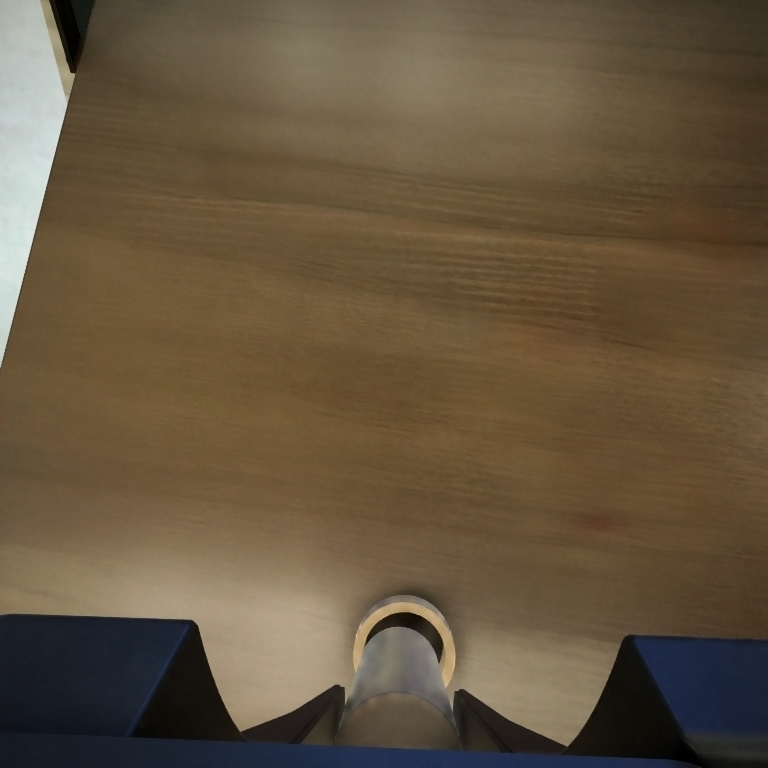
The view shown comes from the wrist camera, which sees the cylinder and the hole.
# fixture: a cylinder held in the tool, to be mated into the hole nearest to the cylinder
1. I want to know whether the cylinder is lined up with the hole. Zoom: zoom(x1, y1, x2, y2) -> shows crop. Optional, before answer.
zoom(330, 538, 560, 768)
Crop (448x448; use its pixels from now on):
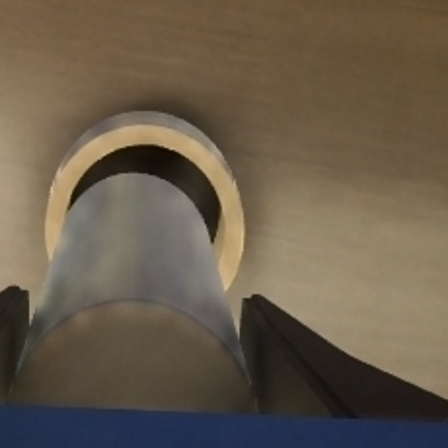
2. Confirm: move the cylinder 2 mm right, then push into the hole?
No. Tilt the cylinder's back end 5° away from the camera, pivoting on its leading end. Then make that move, and slide it straight in.
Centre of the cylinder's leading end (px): [134, 254]
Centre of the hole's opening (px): [144, 229]
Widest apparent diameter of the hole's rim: 171 px
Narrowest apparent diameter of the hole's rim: 159 px
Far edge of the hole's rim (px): [145, 316]
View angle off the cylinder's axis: 13°
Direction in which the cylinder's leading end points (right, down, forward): [0.03, 0.25, 0.97]
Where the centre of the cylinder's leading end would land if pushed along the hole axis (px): [134, 231]
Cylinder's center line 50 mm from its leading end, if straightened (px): [134, 368]
